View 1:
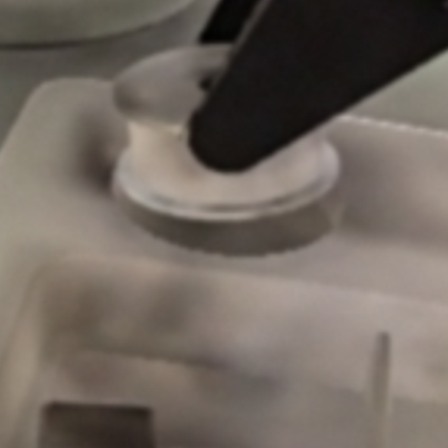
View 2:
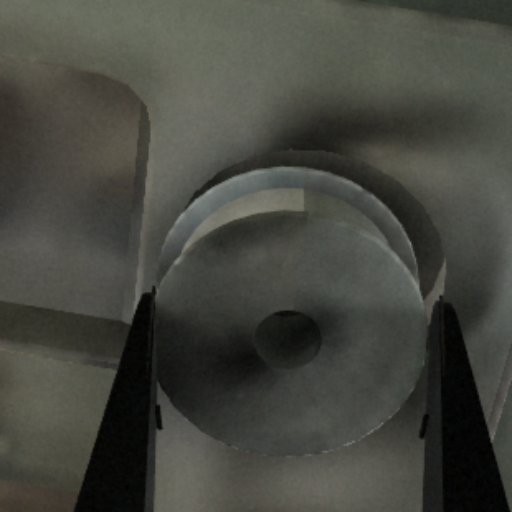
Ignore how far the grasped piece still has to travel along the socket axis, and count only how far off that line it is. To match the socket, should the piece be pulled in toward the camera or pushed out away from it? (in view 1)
Pushed out
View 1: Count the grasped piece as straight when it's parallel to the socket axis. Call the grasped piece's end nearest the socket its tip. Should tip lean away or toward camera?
away
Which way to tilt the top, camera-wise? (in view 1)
Toward the camera.
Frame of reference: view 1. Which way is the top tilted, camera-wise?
Away from the camera.
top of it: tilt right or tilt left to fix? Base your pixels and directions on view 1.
right
